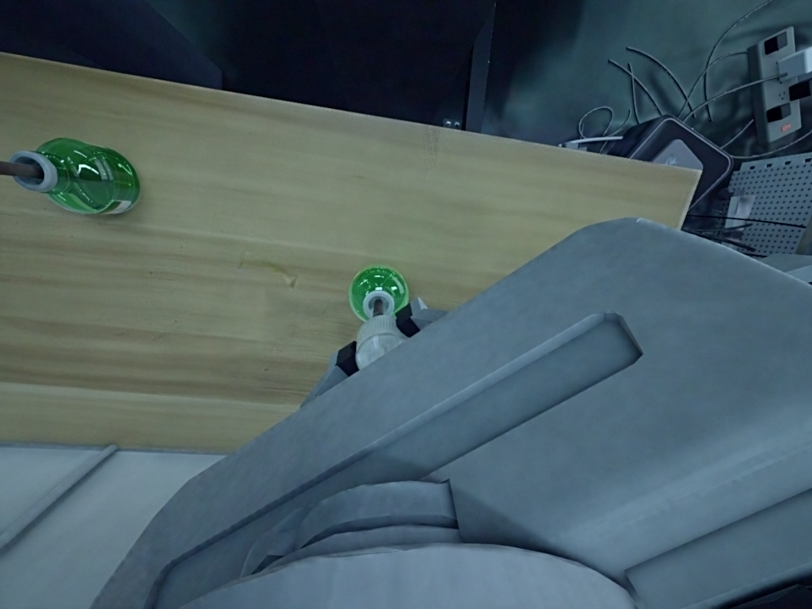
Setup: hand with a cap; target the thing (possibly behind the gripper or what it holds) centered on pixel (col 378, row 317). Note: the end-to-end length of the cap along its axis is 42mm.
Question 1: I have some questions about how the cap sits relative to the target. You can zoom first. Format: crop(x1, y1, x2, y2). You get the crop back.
crop(330, 290, 430, 390)
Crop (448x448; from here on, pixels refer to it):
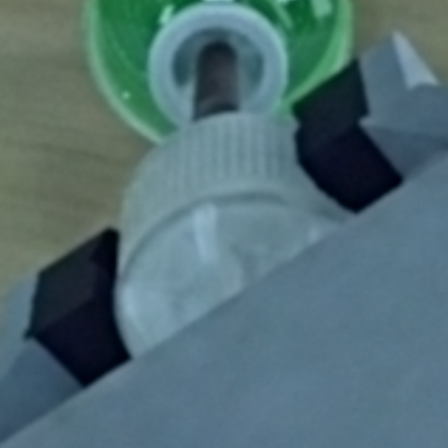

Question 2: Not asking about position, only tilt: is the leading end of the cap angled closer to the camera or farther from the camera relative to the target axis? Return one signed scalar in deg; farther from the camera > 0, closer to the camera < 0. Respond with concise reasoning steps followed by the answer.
Leading end at (246, 220)
10 mm back along its center line: (247, 267)
If it were straight, that would be at (246, 254)
The difference has a component of 13.3 px farther from the camera
At about 8.43 px/mm, that's 13.3 / 8.43 = 1.6 mm
Its tail end leans asin(1.6 / 10) = 9° that way, so its leading end points closer to the camera
Final answer: -9

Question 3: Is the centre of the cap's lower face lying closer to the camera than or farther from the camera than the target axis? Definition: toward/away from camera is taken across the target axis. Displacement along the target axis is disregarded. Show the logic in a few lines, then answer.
Leading end at (246, 220), target at (216, 123)
Gap along the axis ≈ 27.5 mm
Pushed straight on, it lands at (243, 143)
Its miss has a component of 20.3 px farther from the camera
Scale that way ≈ 7.02 px/mm
Offset = 20.3 / 7.02 = 2.9 mm
Final answer: Farther
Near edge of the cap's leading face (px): (246, 109)
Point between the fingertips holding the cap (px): (239, 197)
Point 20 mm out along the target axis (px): (214, 174)
